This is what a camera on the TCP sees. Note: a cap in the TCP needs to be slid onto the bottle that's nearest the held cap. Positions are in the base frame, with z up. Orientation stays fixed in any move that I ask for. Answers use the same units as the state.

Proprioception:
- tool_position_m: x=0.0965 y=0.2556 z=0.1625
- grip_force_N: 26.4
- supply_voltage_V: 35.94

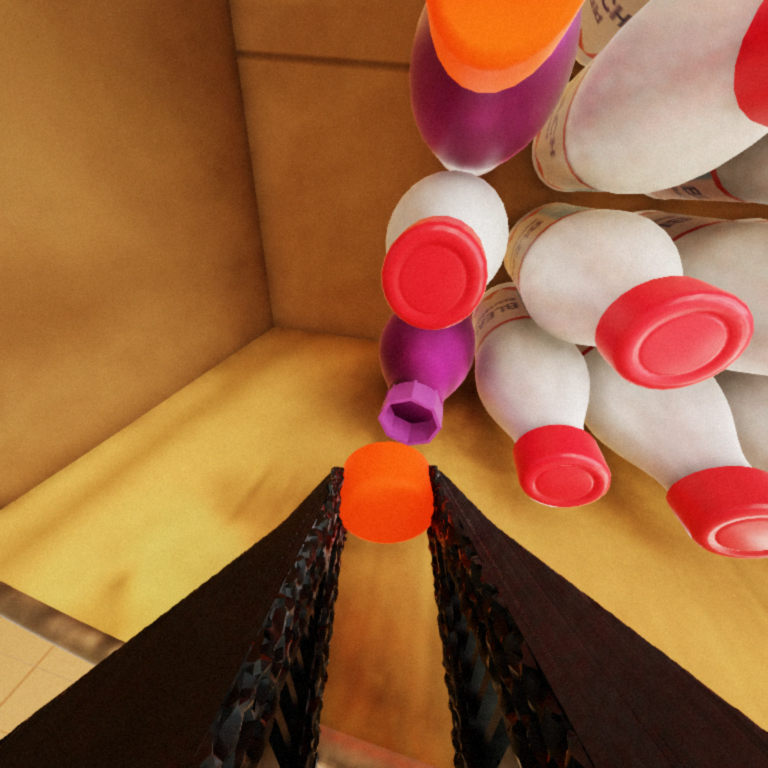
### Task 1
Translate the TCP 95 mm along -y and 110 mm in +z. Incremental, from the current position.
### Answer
x=0.0000 y=-0.0950 z=0.1100
